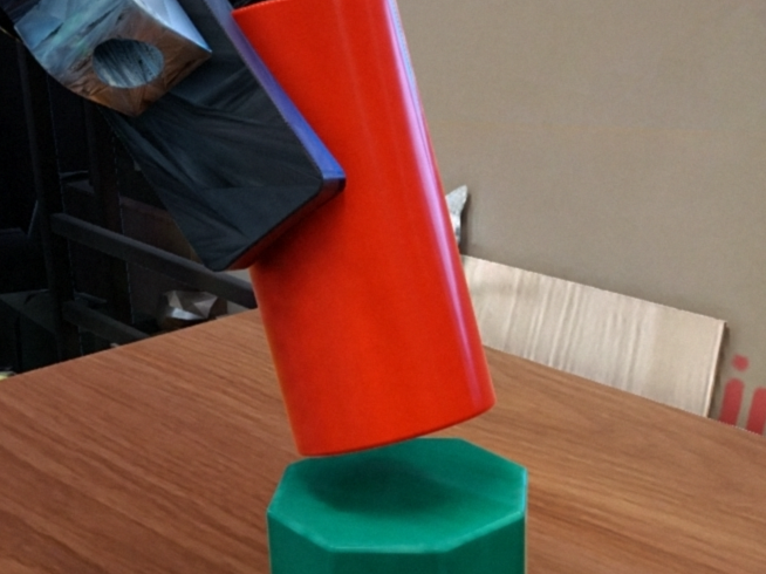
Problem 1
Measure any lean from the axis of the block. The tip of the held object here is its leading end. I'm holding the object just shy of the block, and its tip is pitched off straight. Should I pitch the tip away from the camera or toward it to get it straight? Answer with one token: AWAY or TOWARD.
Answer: AWAY
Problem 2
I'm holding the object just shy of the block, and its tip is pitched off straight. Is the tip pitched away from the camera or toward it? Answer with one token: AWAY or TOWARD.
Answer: TOWARD
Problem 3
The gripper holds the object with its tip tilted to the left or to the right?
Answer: The tip is tilted to the right.
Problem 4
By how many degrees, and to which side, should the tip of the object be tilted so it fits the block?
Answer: 12° to the left
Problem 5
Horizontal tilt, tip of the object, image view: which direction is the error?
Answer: Right
